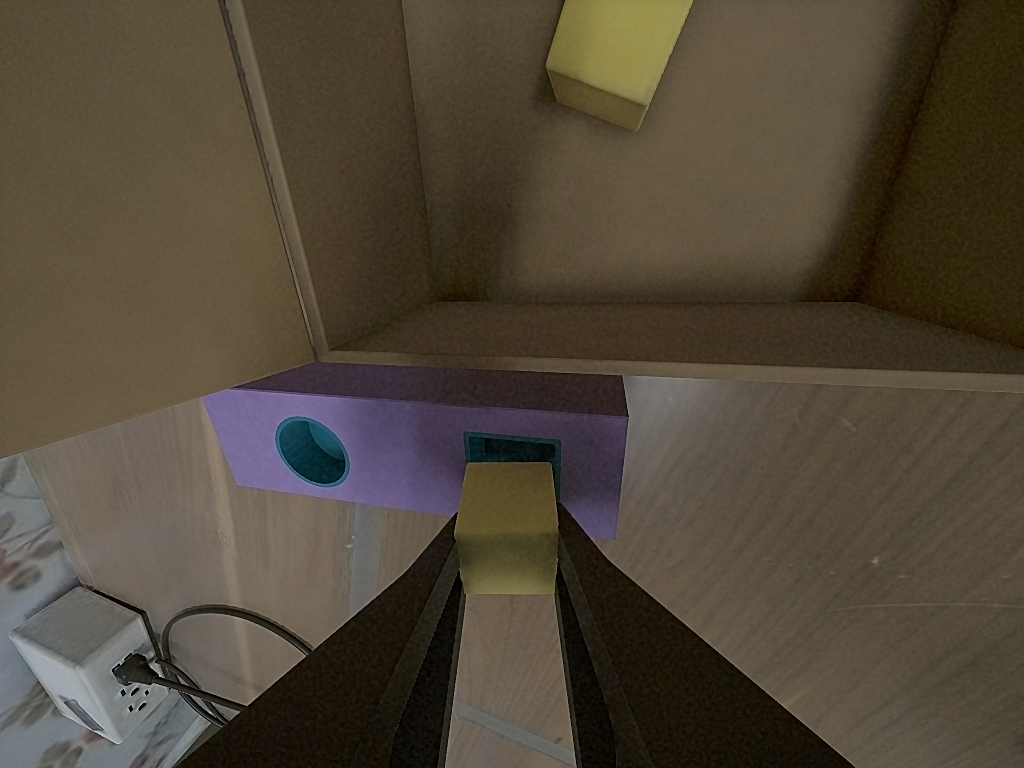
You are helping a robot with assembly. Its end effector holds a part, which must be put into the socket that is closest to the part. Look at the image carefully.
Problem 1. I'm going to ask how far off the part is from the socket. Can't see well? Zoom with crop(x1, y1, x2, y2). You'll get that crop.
crop(410, 400, 610, 600)
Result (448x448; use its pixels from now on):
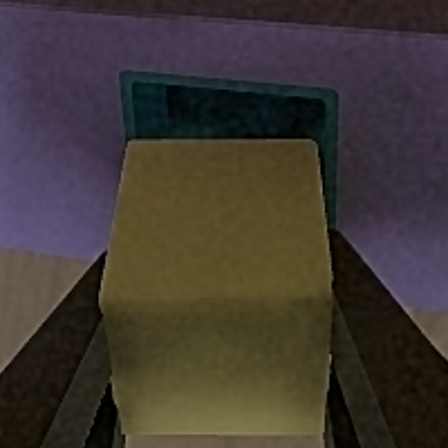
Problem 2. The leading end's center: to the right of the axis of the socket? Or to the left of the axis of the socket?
Right
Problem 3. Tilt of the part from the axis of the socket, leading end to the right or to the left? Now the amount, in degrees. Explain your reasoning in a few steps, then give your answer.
Leading end at (223, 205)
20 mm back along its center line: (220, 330)
If it were straight, that would be at (186, 314)
The difference has a component of 37.2 px to the right
At about 8.33 px/mm, that's 37.2 / 8.33 = 4.5 mm
Its back end leans asin(4.5 / 20) = 13° that way, so its leading end points to the left
Answer: Left, 13 degrees
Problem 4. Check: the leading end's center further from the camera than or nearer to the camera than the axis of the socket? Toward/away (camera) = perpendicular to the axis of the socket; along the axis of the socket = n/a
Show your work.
Leading end at (223, 205), socket at (228, 171)
Gap along the axis ≈ 4.8 mm
Pushed straight in, it lands at (230, 184)
Its miss has a component of 11.2 px further from the camera
Scale that way ≈ 5.32 px/mm
Offset = 11.2 / 5.32 = 2.1 mm
Answer: Further
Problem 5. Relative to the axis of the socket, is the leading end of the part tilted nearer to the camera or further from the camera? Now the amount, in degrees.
Nearer, 3 degrees
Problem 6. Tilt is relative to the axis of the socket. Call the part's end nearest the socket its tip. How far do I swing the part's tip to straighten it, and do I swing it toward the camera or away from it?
3°, away from the camera
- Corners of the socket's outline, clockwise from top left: (130, 80), (326, 99), (323, 258), (144, 234)
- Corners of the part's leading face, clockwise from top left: (126, 137), (316, 136), (310, 267), (140, 266)
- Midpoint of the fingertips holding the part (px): (221, 273)
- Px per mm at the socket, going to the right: 6.8
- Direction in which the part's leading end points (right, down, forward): [0.02, -0.49, 0.87]
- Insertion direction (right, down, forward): [0.22, -0.39, 0.90]
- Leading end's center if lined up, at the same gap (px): (221, 192)
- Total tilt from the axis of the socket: 13 degrees
